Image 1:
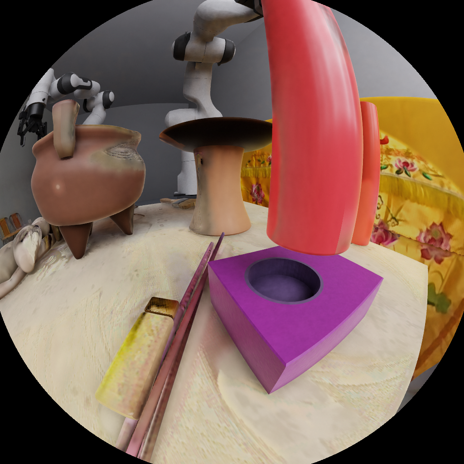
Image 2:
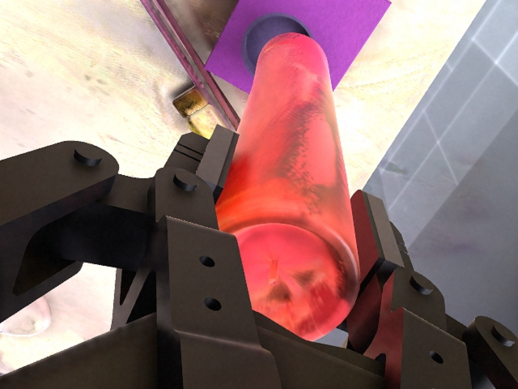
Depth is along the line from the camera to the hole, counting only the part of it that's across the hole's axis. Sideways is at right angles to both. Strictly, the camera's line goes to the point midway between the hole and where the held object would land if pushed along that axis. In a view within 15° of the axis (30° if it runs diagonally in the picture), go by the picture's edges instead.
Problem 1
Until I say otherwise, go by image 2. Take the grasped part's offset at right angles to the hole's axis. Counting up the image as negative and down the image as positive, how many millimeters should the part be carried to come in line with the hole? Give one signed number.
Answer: -2.7 mm
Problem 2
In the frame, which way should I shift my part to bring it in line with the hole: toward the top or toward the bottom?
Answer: top
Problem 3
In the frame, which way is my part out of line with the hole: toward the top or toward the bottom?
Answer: bottom
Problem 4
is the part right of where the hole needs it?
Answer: yes
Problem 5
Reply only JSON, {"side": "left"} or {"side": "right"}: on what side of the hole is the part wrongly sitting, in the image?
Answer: {"side": "right"}
